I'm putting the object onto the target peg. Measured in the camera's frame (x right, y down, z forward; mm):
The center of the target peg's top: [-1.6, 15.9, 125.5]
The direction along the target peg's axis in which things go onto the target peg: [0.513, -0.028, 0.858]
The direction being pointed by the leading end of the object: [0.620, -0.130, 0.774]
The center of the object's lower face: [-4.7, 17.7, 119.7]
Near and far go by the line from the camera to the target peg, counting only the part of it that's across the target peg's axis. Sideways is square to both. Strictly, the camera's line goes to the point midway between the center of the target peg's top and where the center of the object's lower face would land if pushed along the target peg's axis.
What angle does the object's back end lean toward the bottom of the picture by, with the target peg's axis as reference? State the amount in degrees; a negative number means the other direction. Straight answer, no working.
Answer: 3

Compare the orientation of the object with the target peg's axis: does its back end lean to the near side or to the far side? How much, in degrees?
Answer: 9° to the far side

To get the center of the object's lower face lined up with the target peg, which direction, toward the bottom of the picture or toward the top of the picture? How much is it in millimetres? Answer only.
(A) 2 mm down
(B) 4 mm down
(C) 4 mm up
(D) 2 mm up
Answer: D
